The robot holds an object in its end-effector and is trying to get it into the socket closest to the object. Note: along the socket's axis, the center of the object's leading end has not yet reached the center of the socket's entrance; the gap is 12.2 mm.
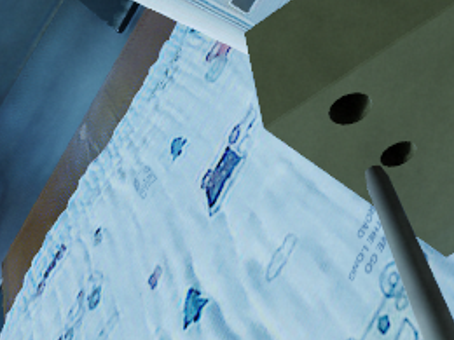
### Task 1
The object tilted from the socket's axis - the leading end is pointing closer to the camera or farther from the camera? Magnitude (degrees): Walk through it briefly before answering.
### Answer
If it were straight, the object would be seen about 58° from end-on
It's seen about 61° from end-on
Its tail end leans 61 - 58 = 3° farther from the camera, so its leading end points closer to the camera
Final answer: 3° closer
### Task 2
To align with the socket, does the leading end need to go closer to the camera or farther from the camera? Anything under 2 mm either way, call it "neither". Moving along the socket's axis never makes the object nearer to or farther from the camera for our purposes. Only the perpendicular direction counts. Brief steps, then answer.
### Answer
Leading end at [373, 170], socket at [350, 109]
Gap along the axis ≈ 12.2 mm
Pushed straight in, it lands at [350, 112]
Its miss has a component of 3.1 px farther from the camera
Scale that way ≈ 3.8 px/mm
Offset = 3.1 / 3.8 = 0.8 mm
Final answer: neither
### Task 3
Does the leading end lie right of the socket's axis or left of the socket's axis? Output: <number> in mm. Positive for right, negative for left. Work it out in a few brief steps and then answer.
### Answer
Leading end at [373, 170], socket at [350, 109]
Gap along the axis ≈ 12.2 mm
Pushed straight in, it lands at [350, 112]
Its miss has a component of 1.3 px left
Scale that way ≈ 5.89 px/mm
Offset = 1.3 / 5.89 = 0.2 mm
Final answer: -0.2
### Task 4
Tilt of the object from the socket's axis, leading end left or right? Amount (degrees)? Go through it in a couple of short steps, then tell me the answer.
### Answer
Leading end at [373, 170]
20 mm back along its center line: [428, 304]
If it were straight, that would be at [425, 302]
The difference has a component of 1.8 px right
At about 8.17 px/mm, that's 1.8 / 8.17 = 0.2 mm
Its tail end leans asin(0.2 / 20) = 1° that way, so its leading end points left
Final answer: 1° left
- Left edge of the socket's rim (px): [329, 117]
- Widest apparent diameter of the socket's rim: 45 px
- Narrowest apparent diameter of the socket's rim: 29 px
